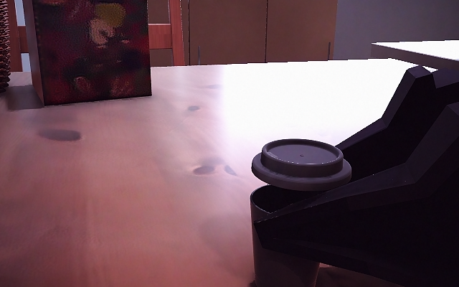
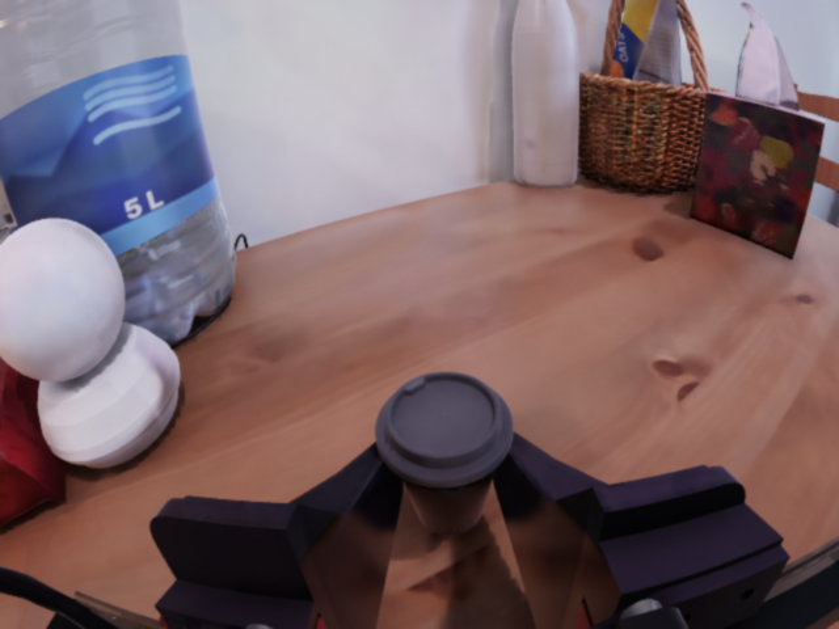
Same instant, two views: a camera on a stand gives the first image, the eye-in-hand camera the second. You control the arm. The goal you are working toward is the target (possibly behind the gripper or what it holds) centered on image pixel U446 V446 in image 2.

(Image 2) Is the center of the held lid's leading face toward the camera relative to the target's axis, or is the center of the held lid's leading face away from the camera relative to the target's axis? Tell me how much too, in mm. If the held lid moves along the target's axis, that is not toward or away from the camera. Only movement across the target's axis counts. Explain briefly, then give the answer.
Image 2: leading end at (444, 429), target at (446, 446)
Image 1: leading end at (300, 171), target at (290, 198)
Let g be the gap along the axis, d the offset away from image 2's camera, and s the offset to the right in image 2
s ≈ -0.3 mm
In image 2 it looks 4.5 mm out along the axis: 0.6 g + 0.8 d = 4.5
In image 1 it looks 10.4 mm out along the axis: 0.91 g + 0.01 d + 0.42 s = 10.4
Solving: g = 11.6 mm, d = -3.1 mm
So: 3.1 mm toward
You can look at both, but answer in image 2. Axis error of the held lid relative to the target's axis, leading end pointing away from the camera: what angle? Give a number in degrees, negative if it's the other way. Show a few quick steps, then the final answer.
If it were straight, the held lid would be seen about 39° from end-on
It's seen about 39° from end-on
Its top leans 39 - 39 = 0°
So: 0
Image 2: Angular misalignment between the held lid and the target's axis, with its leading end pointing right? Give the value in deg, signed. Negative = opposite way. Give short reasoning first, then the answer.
Leading end at (444, 429)
10 mm back along its center line: (442, 405)
If it were straight, that would be at (442, 404)
The difference has a component of 0.1 px right
At about 4.02 px/mm, that's 0.1 / 4.02 = 0.0 mm
Its top leans asin(0.0 / 10) = 0° that way
So: 0
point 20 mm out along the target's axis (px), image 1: (293, 148)
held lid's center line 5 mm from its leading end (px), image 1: (301, 158)
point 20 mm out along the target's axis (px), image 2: (443, 400)
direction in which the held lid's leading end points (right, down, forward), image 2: [0.08, 0.81, 0.58]
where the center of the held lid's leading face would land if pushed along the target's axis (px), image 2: (446, 455)
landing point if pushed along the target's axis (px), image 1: (298, 199)
